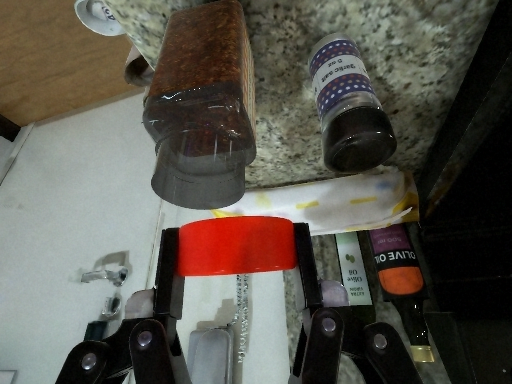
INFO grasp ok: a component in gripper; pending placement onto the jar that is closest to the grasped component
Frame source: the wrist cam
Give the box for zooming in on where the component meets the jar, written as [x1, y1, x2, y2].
[50, 80, 340, 370]
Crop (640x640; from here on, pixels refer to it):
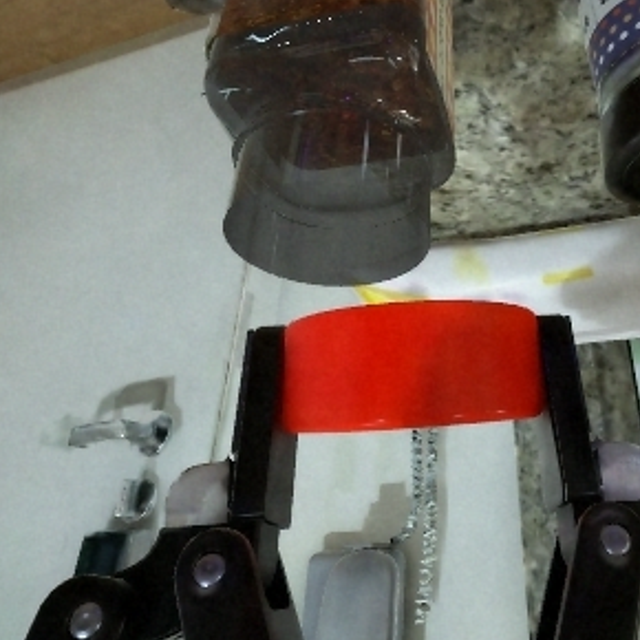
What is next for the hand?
Tilt the component's tail end 4 degrees left and 13 degrees closer to the camera, pivoting on its leading end. Shift the component 20.6 mm left and 4.6 mm farther from the camera. Then slide it straight on.
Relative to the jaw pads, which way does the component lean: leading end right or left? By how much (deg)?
0 degrees
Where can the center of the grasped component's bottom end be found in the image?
(412, 323)
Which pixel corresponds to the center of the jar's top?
(329, 242)
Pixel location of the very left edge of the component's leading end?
(285, 327)
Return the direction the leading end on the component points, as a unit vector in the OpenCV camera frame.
[-0.05, -0.96, 0.28]
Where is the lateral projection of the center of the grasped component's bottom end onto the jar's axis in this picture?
(321, 327)
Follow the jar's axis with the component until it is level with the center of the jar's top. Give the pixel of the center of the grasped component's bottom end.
(414, 238)
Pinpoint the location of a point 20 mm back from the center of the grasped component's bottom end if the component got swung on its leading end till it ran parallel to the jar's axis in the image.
(411, 412)
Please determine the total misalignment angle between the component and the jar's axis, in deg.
14 degrees
